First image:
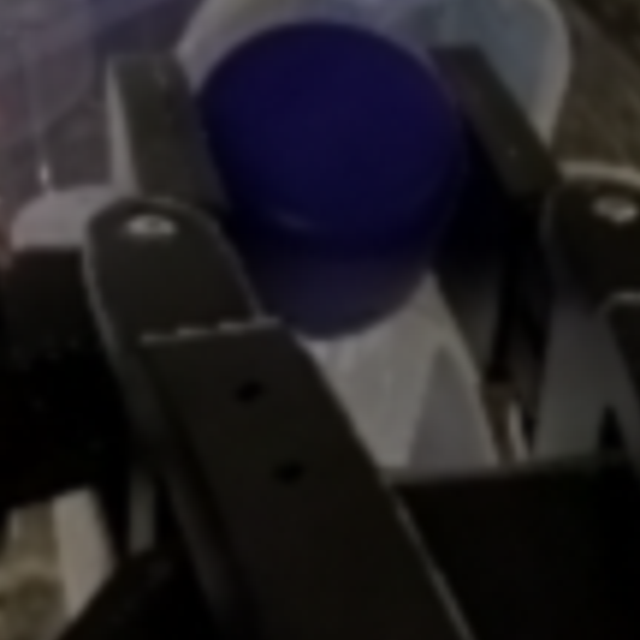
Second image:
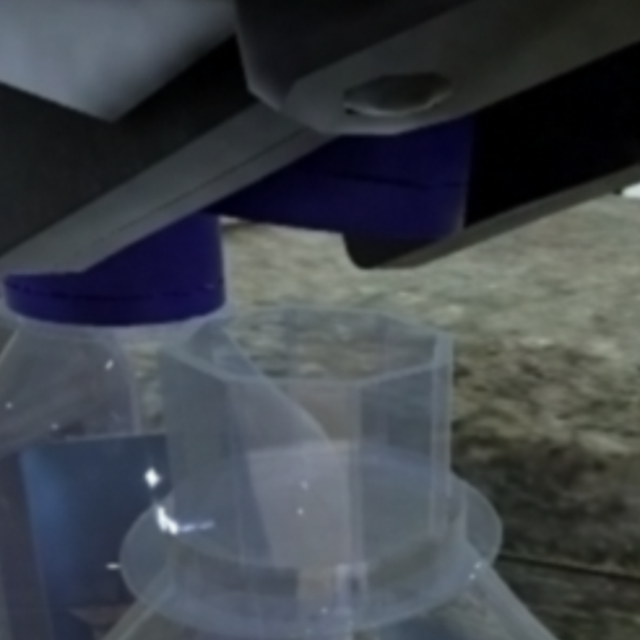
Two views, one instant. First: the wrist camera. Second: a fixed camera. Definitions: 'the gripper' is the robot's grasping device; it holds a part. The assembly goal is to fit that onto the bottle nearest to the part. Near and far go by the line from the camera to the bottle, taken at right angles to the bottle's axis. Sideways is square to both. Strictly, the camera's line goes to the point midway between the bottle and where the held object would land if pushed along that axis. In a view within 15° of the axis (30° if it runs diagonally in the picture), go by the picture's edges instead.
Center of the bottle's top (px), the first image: (295, 314)
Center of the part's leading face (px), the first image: (305, 225)
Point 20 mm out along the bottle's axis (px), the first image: (303, 219)
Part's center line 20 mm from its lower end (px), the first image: (333, 119)
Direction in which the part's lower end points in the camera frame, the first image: [0.00, 0.61, 0.80]
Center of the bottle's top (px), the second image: (319, 339)
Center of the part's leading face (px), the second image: (286, 202)
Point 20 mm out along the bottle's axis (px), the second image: (311, 92)
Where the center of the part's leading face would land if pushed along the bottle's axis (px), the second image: (292, 323)
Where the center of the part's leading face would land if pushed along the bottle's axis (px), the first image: (301, 275)
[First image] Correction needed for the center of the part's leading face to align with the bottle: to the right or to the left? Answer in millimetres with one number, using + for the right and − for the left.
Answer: -0.3
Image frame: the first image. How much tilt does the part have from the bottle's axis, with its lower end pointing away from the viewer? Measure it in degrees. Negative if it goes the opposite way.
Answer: 0.4
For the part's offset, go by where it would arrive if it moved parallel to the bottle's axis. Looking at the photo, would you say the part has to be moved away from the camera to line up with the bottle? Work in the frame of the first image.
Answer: No
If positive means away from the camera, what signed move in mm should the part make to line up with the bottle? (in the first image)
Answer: -5.3 mm
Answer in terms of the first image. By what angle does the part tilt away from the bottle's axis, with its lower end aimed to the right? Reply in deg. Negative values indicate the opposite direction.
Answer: -5.7
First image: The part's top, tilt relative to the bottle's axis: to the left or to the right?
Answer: Right
